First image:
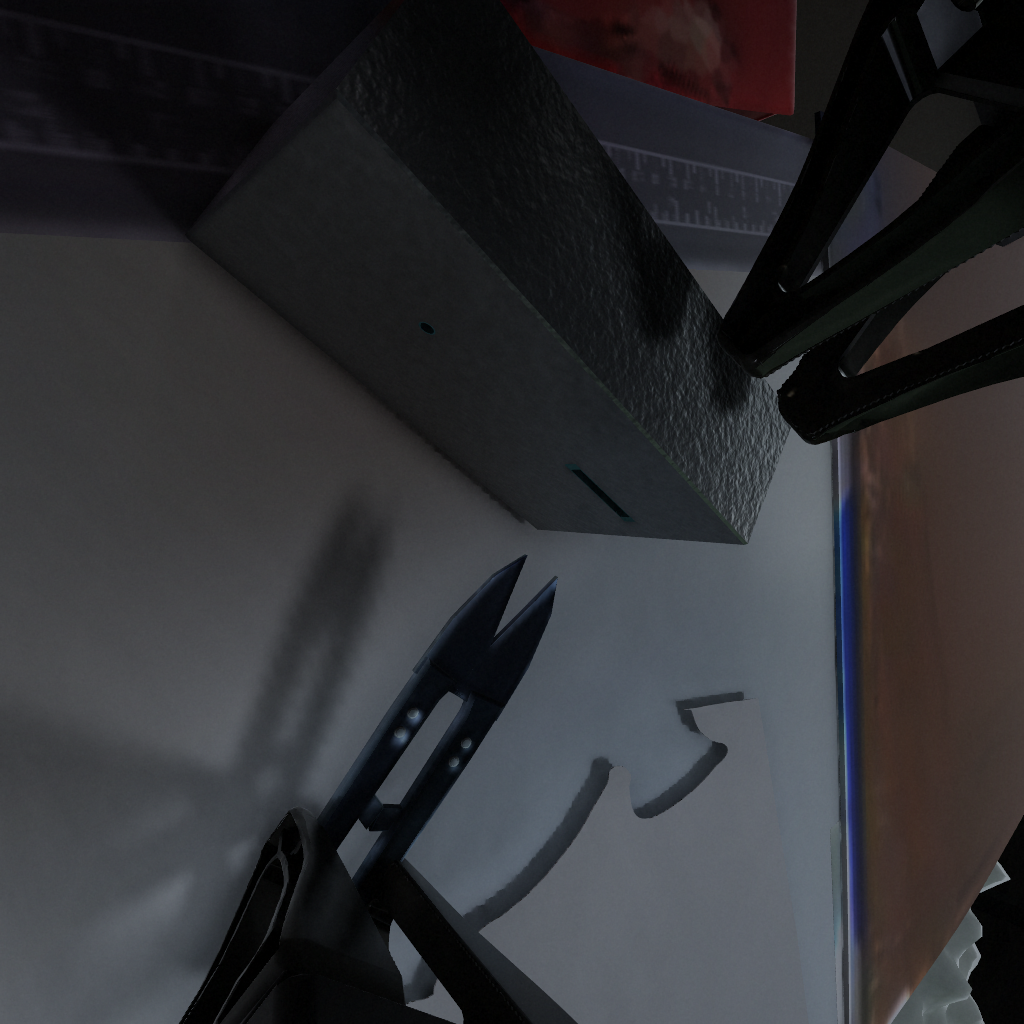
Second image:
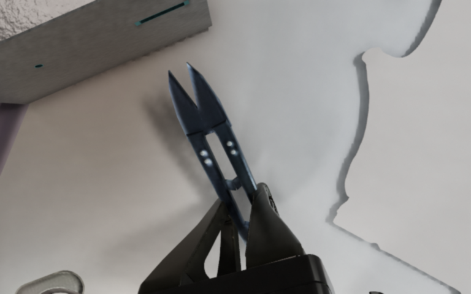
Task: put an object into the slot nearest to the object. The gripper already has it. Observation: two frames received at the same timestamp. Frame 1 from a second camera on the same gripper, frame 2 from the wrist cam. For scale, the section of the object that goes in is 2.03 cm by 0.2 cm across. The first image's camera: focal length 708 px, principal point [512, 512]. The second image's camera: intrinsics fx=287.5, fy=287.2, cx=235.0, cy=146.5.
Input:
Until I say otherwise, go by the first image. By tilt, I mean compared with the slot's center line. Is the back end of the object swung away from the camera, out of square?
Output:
Yes
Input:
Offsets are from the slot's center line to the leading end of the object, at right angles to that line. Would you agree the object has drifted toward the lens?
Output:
No
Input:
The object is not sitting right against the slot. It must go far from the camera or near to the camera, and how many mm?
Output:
Near to the camera, by 1.5 mm.
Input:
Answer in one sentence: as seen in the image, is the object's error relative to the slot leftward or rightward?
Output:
Its error is leftward.
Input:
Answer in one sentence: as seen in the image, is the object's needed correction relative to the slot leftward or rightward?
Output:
Its needed correction is rightward.
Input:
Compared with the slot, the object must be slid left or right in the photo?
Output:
Right
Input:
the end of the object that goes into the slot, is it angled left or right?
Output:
right
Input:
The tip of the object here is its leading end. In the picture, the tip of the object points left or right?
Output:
right
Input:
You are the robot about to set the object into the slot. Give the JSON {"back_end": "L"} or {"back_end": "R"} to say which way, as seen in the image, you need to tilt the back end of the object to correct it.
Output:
{"back_end": "R"}
